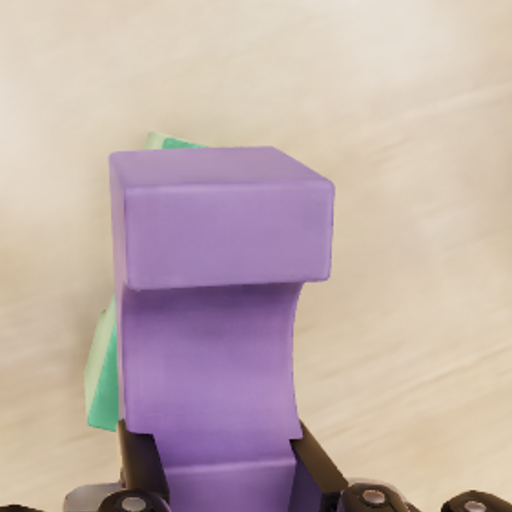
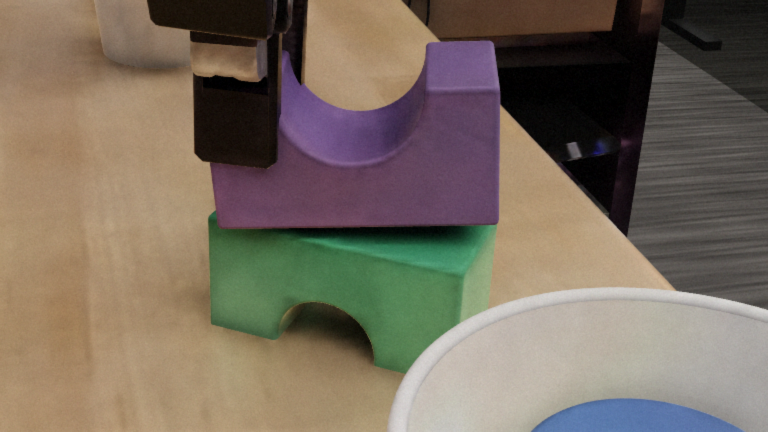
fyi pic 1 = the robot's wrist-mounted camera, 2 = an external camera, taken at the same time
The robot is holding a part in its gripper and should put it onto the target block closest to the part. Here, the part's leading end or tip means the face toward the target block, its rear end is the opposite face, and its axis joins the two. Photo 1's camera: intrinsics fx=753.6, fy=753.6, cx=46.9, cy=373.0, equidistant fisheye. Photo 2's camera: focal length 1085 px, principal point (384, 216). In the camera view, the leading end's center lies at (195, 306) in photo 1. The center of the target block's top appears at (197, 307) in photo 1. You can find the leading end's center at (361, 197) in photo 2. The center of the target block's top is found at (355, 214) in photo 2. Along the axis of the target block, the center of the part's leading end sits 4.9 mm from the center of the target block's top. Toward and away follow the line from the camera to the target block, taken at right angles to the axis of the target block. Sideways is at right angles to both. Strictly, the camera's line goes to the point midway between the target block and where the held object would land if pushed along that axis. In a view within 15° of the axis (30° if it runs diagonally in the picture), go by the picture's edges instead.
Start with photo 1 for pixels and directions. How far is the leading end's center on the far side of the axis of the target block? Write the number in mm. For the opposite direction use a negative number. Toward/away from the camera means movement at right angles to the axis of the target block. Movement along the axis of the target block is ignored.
-2.1

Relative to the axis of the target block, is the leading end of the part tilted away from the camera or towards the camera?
towards

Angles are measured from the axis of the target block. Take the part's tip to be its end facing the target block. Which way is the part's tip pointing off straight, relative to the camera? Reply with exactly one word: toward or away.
toward

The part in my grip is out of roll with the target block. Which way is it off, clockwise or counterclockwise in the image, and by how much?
Counterclockwise, by 17°.

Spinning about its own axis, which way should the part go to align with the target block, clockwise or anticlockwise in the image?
It should go clockwise.
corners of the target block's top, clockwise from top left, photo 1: (165, 135), (313, 179), (221, 457), (84, 427)
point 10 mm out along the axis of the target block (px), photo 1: (204, 319)
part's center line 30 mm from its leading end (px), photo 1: (220, 361)
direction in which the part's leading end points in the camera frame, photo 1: [0.01, -0.44, 0.90]
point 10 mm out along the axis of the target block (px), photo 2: (356, 182)
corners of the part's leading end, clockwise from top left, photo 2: (240, 170), (493, 166), (499, 227), (217, 231)
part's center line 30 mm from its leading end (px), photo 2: (355, 97)
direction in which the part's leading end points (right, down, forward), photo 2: [0.04, 0.88, 0.46]
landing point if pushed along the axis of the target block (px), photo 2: (360, 212)
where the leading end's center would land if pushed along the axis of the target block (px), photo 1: (191, 301)

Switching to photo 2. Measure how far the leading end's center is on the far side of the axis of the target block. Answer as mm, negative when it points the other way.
1.4
